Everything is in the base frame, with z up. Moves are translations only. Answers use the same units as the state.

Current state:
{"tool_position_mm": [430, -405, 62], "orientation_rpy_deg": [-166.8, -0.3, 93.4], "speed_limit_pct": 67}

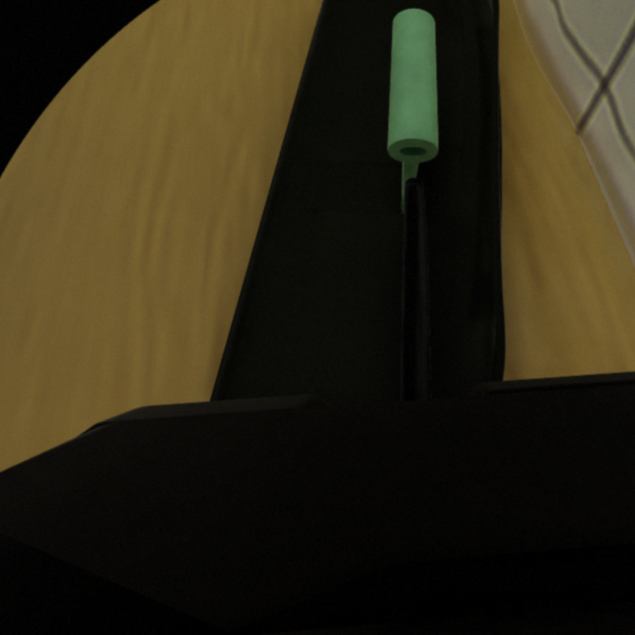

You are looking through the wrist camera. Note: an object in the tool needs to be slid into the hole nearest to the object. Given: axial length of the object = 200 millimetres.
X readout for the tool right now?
430 mm
